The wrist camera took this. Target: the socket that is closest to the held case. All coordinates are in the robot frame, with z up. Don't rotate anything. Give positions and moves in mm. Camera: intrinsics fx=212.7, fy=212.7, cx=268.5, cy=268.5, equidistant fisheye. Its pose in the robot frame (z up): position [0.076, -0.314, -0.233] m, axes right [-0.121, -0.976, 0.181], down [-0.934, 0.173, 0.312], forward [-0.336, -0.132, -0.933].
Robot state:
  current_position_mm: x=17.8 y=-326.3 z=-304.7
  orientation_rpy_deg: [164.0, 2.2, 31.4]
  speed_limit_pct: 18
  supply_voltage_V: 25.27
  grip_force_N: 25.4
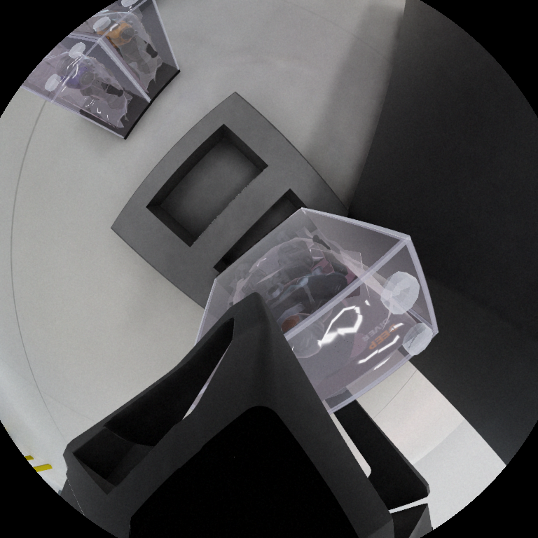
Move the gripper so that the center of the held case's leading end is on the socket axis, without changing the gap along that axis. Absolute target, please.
x=28.5 y=-327.0 z=-304.7
